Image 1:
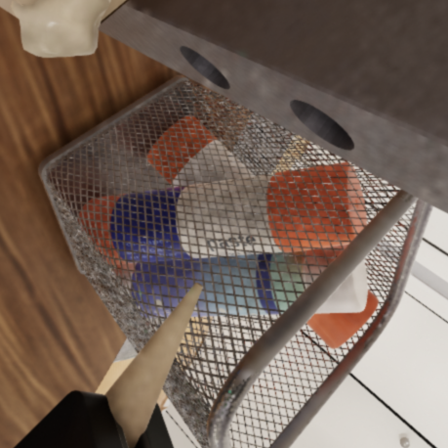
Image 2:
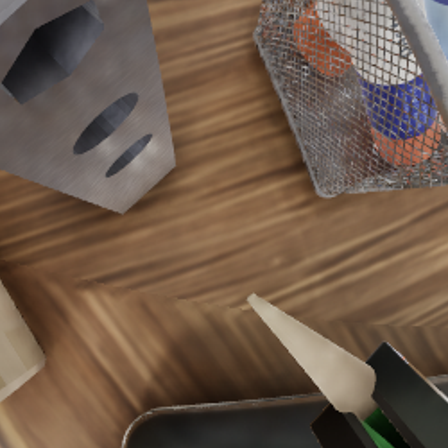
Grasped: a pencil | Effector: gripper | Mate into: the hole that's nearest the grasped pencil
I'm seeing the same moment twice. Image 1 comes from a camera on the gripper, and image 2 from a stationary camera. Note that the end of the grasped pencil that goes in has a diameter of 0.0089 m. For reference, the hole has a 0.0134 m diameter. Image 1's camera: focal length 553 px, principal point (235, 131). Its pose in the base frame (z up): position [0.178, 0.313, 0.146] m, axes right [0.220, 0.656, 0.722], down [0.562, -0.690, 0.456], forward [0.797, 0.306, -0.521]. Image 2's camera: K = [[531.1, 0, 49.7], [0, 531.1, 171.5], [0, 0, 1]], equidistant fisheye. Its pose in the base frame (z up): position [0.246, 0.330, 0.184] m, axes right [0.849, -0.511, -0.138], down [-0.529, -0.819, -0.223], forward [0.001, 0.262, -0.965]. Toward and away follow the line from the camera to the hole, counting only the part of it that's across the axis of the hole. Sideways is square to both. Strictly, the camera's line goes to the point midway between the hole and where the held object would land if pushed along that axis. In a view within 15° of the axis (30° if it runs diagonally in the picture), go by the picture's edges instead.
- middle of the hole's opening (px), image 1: (321, 125)
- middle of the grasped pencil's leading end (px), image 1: (199, 284)
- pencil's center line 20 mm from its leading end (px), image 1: (132, 398)
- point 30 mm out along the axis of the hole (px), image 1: (213, 266)
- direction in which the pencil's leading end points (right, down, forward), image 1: [0.51, -0.85, 0.11]
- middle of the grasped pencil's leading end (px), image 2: (249, 296)
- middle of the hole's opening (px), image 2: (106, 124)
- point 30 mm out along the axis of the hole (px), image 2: (240, 272)
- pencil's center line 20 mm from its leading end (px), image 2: (346, 381)
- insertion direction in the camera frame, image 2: [-0.64, -0.73, 0.26]
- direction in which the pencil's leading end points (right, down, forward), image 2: [-0.71, -0.62, 0.33]
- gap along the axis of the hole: 33.4 mm
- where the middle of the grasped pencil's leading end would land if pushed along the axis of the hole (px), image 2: (98, 129)
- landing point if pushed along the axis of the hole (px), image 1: (322, 123)
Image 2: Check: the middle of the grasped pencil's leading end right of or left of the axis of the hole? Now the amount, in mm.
left, 1.3 mm
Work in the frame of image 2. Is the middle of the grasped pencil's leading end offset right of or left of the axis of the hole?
left
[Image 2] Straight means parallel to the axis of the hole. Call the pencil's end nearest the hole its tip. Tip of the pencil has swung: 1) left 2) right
1
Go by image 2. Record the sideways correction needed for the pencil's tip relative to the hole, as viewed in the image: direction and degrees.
Right, 8°
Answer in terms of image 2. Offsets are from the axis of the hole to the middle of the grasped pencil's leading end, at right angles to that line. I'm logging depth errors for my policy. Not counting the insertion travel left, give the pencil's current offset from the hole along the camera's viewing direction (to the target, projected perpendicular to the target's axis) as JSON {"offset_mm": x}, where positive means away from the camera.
{"offset_mm": -0.9}
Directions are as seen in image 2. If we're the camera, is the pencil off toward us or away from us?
toward us
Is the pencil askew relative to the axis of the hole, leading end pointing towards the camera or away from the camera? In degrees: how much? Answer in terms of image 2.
away, 3°
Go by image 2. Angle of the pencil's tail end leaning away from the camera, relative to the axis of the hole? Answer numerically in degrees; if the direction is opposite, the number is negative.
-3
